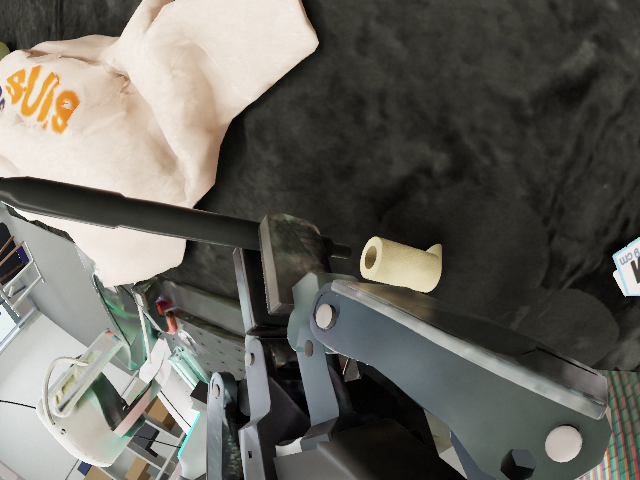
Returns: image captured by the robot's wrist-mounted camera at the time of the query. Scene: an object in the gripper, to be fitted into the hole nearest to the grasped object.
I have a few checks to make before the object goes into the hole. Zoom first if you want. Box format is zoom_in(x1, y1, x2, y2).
zoom_in(290, 200, 390, 300)
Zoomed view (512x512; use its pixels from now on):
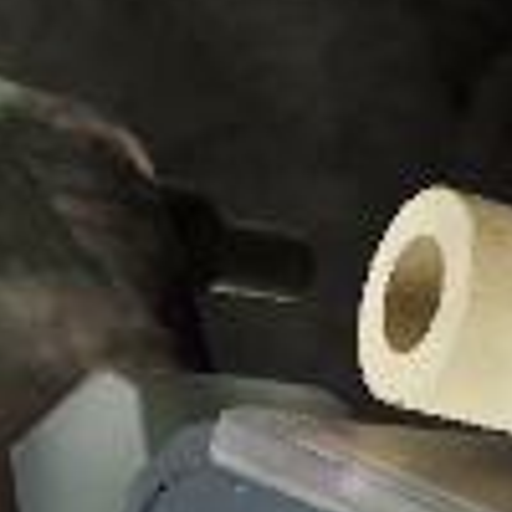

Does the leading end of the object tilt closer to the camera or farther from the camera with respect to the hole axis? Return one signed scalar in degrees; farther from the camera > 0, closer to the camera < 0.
22

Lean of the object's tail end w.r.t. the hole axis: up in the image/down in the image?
down
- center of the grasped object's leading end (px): [290, 265]
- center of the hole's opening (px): [412, 293]
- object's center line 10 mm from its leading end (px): [204, 251]
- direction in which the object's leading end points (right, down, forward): [0.76, 0.15, 0.63]
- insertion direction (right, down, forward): [0.92, 0.25, 0.30]
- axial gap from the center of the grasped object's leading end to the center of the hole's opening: 12.3 mm
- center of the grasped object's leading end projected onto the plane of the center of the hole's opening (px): [413, 298]
